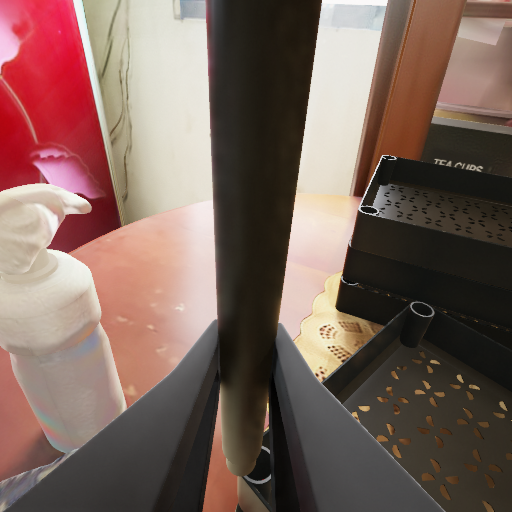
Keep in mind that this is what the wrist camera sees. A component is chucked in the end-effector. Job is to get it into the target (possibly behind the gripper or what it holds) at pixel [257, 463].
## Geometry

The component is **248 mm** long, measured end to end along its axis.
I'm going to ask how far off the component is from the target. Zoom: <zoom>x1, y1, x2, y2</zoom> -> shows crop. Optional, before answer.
<zoom>160, 350, 290, 480</zoom>
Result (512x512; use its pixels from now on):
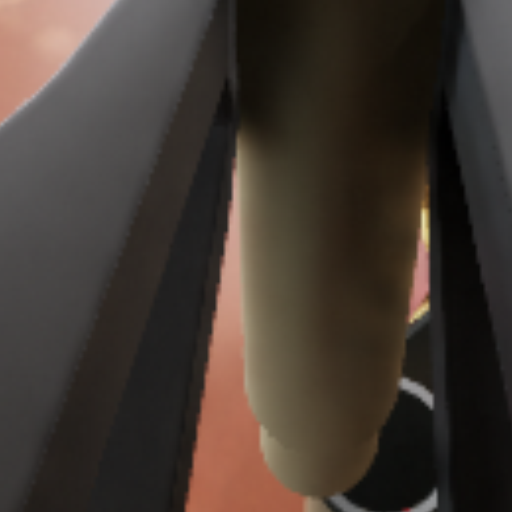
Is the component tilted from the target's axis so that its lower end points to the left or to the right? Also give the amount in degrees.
0°
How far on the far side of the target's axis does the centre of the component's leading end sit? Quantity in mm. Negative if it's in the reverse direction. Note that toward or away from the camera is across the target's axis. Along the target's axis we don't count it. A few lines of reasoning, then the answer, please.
Lower end at (319, 434), target at (384, 448)
Gap along the axis ≈ 5.7 mm
Pushed straight in, it lands at (317, 459)
Its miss has a component of 19.7 px nearer to the camera
Scale that way ≈ 8.9 px/mm
Offset = 19.7 / 8.9 = 2.2 mm
So: -2.2
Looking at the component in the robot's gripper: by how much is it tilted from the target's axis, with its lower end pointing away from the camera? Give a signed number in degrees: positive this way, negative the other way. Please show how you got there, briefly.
Lower end at (319, 434)
50 mm back along its center line: (330, 220)
If it were straight, that would be at (340, 167)
The difference has a component of 52.3 px nearer to the camera
At about 9.57 px/mm, that's 52.3 / 9.57 = 5.5 mm
Its top leans asin(5.5 / 50) = 6° that way, so its lower end points further from the camera
So: 6
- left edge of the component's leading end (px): (261, 426)
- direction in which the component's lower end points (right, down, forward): [-0.05, 0.77, 0.64]
